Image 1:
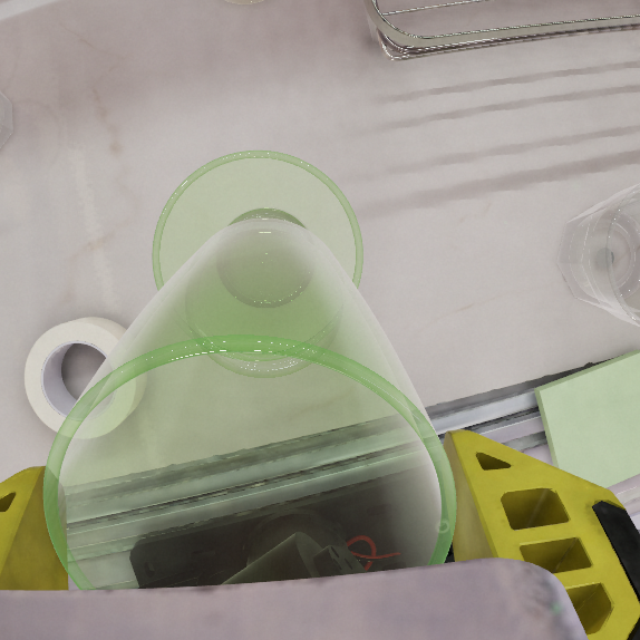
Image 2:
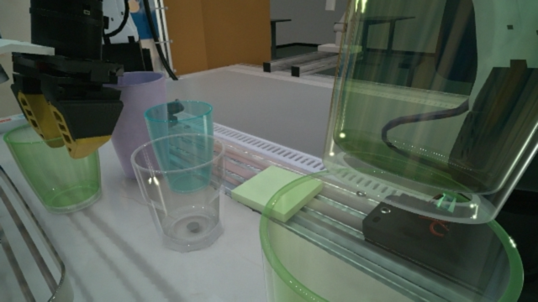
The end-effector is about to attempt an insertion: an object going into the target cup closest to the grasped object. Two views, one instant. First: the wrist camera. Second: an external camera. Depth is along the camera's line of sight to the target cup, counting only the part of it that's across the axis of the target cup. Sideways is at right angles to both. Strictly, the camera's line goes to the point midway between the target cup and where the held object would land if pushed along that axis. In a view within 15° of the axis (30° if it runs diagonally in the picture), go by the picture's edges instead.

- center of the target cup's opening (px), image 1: [257, 255]
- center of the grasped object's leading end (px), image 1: [264, 295]
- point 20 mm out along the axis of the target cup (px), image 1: [254, 255]
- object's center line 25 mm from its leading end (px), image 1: [262, 319]
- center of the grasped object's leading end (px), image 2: [400, 182]
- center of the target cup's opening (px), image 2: [377, 222]
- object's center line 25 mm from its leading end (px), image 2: [424, 117]
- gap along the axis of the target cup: 9 mm
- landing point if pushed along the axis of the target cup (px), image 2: [397, 204]
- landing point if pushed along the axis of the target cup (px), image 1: [265, 294]
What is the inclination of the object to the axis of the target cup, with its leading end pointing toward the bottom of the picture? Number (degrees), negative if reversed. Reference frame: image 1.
-17
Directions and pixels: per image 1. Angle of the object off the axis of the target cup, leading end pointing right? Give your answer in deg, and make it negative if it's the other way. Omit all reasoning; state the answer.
0
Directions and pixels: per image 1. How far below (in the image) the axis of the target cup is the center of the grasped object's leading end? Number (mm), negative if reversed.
15
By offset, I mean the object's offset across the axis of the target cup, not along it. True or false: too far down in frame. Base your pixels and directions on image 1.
True
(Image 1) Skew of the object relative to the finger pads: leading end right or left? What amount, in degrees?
0°
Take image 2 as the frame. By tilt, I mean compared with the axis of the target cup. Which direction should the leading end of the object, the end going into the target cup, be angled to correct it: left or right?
right
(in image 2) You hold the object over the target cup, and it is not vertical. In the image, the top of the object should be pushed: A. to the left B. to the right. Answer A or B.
A
